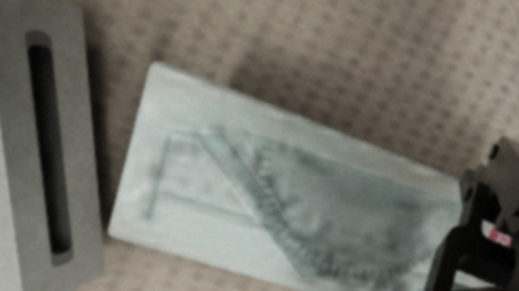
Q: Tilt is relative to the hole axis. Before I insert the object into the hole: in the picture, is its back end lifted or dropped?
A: Dropped

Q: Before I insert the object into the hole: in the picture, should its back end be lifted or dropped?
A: Lifted

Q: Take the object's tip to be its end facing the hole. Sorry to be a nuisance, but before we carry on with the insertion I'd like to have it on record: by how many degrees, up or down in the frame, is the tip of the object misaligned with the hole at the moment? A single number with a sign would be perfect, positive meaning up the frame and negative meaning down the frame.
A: +14°

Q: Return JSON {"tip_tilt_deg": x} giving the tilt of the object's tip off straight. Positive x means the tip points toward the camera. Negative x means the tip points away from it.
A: {"tip_tilt_deg": 23}

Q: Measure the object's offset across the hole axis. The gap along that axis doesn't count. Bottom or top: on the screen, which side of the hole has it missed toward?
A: top

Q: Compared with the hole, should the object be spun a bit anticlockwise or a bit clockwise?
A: clockwise

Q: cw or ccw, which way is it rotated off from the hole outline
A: ccw

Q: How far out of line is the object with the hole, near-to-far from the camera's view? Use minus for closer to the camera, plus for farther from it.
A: +13.4 mm
